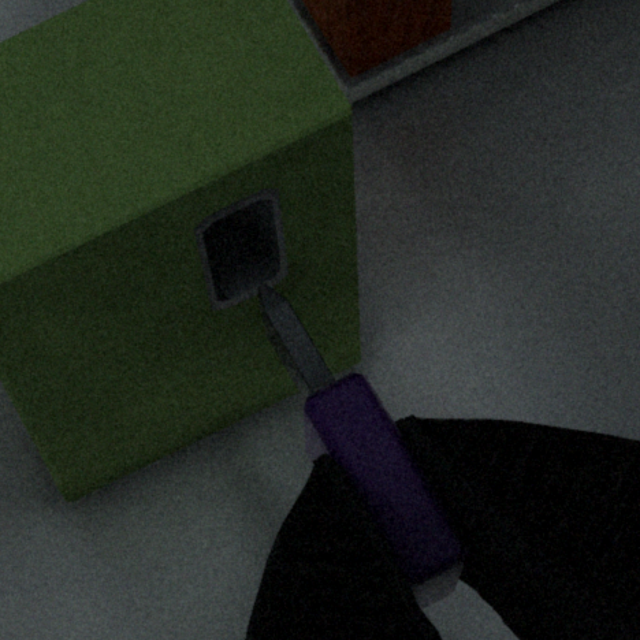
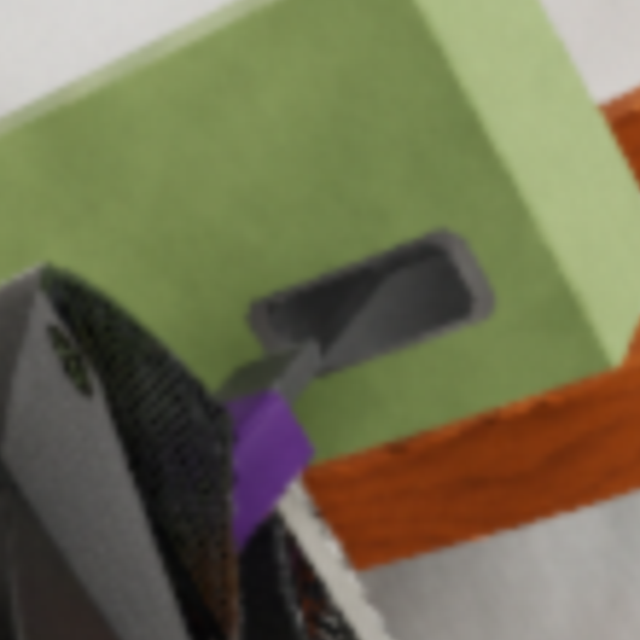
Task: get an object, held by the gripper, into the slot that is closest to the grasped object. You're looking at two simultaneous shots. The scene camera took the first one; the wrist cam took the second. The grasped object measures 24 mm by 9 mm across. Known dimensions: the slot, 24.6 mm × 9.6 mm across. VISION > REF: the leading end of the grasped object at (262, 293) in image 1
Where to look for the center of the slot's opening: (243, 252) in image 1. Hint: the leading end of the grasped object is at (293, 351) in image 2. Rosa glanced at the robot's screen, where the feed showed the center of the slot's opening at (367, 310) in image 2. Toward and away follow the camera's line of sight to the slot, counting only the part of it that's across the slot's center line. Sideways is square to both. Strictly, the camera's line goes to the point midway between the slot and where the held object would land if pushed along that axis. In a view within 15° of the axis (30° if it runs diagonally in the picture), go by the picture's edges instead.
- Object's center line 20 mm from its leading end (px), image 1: (337, 420)
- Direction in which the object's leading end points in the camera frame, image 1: [-0.45, -0.83, 0.34]
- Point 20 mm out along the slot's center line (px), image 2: (295, 400)
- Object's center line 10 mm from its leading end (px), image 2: (252, 399)
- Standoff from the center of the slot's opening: 2.3 mm
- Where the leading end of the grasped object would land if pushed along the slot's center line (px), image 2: (301, 341)
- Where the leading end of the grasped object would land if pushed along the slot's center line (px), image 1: (254, 279)
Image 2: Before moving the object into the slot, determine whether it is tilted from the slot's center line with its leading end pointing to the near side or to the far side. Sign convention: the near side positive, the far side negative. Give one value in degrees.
5
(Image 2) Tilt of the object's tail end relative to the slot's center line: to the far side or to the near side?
Far side
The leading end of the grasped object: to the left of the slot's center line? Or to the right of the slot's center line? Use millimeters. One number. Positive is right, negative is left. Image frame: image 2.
-3.5
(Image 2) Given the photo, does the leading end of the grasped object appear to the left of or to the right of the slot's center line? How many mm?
3.5 mm left
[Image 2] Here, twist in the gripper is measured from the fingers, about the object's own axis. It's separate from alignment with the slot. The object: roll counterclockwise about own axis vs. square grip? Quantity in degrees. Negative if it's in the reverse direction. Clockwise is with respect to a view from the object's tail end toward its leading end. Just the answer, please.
1
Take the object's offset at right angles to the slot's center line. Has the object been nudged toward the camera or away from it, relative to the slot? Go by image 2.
Away from it
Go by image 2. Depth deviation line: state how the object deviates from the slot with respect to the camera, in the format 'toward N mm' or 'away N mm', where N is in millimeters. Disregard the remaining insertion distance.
away 8.9 mm
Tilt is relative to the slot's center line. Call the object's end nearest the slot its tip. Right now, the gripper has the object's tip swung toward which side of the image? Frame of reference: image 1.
Left
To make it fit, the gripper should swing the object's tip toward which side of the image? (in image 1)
Right
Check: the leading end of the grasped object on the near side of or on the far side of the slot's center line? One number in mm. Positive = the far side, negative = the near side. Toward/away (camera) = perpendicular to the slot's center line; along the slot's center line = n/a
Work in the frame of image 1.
9.6
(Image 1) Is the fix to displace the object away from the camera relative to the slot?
No
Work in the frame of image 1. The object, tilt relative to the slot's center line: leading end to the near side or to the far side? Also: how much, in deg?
5 degrees to the near side
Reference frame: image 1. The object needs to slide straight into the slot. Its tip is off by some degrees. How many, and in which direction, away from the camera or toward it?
5 degrees, toward the camera.
